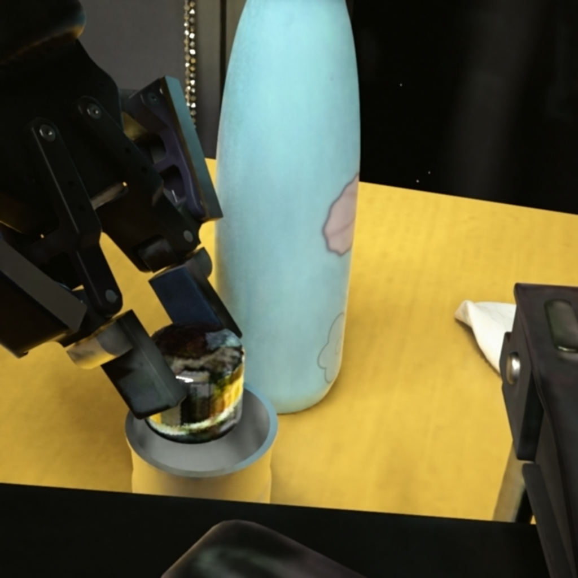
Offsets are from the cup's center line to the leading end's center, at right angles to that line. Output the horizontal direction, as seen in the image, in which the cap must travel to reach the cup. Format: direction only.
right
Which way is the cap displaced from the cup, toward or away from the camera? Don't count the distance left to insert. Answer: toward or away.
away
